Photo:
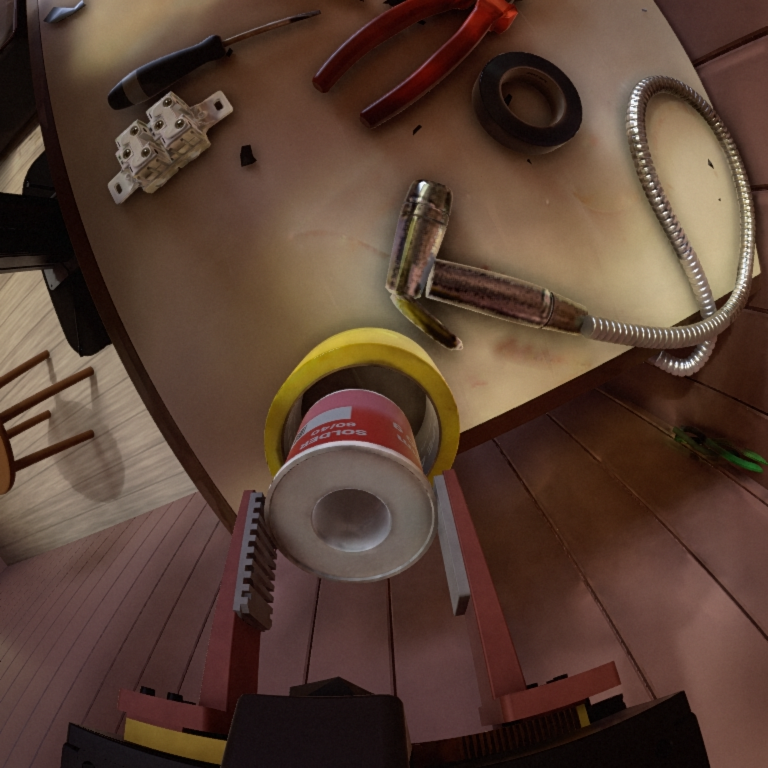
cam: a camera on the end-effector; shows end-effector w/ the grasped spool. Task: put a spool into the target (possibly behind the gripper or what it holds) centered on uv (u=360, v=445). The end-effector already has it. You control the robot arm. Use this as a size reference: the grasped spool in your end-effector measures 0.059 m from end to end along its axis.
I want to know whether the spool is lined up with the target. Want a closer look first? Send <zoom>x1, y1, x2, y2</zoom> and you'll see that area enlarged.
<zoom>210, 260, 530, 580</zoom>
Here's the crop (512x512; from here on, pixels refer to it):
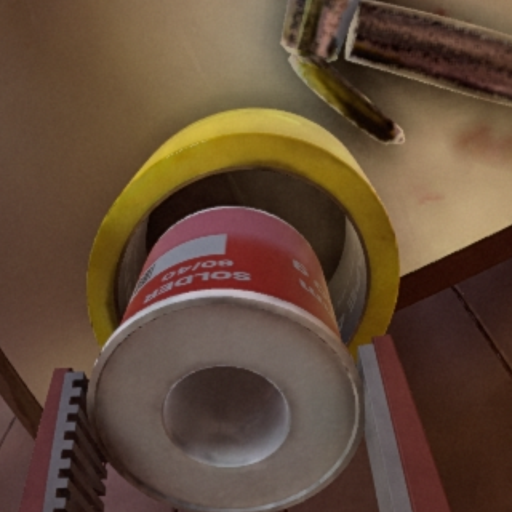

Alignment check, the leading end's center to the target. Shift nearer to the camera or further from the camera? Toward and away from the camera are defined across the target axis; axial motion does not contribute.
Further

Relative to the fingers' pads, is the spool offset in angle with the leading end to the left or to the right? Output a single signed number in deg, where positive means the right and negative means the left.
0

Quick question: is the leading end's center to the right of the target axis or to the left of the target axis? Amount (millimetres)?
2.6 mm left

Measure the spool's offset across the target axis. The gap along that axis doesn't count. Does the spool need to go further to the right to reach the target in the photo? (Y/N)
Y

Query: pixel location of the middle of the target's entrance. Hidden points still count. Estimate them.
[241, 297]

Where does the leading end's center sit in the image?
[232, 293]

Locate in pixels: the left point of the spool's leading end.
[142, 285]

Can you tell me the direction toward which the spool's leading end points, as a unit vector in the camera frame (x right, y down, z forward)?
[-0.04, -0.29, 0.96]

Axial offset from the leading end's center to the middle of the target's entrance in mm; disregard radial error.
14.2 mm

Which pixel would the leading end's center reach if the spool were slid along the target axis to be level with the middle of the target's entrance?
[235, 273]

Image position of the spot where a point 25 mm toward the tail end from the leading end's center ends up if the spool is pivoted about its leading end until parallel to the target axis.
[228, 337]

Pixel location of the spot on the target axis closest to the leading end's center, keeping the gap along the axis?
[239, 319]

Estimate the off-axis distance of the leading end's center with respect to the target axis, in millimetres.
8.3
